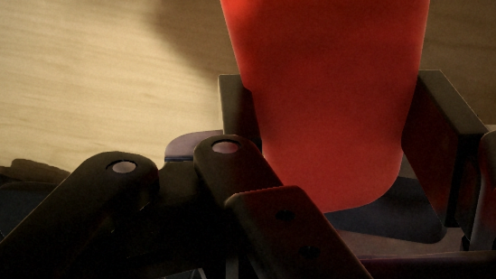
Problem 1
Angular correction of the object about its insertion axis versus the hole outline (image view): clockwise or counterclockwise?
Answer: clockwise

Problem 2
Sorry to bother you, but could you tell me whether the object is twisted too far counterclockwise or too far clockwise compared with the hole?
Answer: Counterclockwise

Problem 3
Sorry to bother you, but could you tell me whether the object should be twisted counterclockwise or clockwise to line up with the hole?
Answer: Clockwise

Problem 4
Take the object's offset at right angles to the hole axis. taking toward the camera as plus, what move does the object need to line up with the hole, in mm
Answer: +2 mm

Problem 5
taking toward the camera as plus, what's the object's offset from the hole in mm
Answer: -2 mm

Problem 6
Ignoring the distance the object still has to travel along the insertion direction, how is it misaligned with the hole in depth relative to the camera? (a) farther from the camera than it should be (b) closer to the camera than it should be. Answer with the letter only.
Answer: a

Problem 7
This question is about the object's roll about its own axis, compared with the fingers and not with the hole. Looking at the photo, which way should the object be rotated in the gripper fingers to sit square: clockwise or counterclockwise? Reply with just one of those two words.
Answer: clockwise

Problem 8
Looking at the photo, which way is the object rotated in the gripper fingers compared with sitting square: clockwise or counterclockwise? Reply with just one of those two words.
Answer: counterclockwise

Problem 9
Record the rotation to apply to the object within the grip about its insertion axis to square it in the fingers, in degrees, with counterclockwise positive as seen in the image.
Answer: -4.8°

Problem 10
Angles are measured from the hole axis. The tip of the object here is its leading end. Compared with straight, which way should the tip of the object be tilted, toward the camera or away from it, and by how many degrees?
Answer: Away from the camera, 6.4°

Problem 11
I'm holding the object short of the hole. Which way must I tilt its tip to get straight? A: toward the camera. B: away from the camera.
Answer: B

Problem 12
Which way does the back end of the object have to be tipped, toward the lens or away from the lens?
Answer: Toward the lens

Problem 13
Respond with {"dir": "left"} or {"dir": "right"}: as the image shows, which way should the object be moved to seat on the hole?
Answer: {"dir": "right"}

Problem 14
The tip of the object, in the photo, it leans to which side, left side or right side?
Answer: right

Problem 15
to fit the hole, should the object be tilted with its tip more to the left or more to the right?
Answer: left
